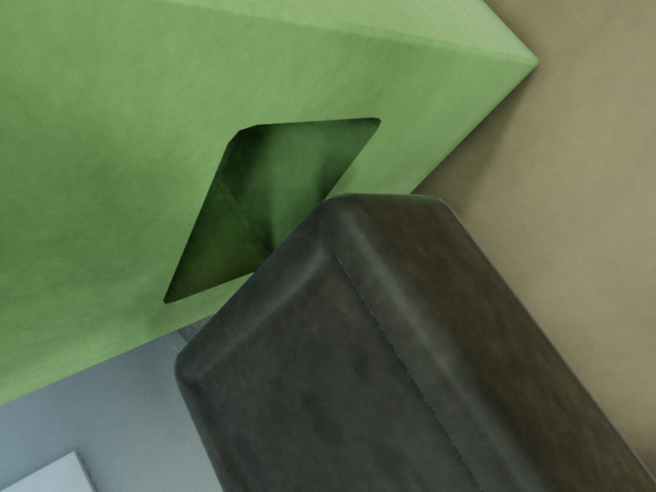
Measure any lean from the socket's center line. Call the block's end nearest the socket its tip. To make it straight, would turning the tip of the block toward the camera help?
Yes
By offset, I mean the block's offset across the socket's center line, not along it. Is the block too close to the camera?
Yes.
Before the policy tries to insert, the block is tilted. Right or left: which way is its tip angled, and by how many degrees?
Right, 2 degrees
